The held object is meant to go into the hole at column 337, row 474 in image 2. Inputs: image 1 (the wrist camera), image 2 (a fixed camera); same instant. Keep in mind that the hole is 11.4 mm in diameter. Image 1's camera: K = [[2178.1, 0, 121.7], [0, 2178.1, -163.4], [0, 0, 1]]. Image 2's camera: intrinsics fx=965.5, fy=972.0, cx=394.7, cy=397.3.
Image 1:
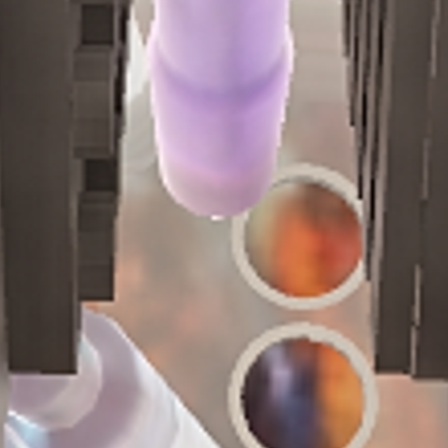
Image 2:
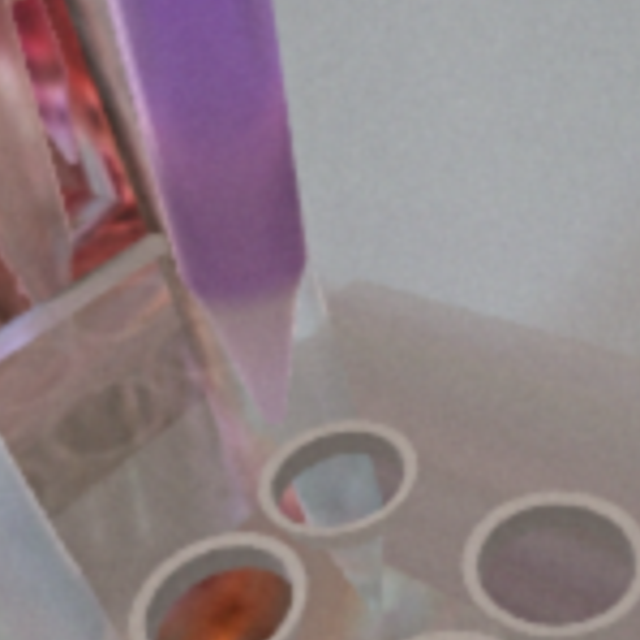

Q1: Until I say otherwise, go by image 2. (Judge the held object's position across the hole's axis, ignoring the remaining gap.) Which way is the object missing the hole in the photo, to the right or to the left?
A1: It's missing it to the left.

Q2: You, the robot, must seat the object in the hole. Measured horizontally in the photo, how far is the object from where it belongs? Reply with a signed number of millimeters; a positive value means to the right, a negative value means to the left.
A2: -4 mm

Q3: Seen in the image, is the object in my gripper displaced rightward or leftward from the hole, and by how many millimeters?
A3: Leftward, 4 mm

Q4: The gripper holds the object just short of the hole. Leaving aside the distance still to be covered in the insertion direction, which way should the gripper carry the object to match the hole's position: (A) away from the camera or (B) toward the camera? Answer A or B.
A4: B

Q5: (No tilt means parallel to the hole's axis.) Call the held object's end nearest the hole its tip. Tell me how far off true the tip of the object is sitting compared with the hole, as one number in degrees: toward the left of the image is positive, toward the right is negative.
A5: 5°

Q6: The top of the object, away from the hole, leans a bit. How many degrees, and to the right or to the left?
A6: 5° to the right

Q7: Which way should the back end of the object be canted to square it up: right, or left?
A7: It should be canted left.

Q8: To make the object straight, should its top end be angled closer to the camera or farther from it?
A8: It should be angled closer to the camera.

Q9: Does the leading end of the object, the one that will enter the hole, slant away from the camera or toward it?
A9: toward
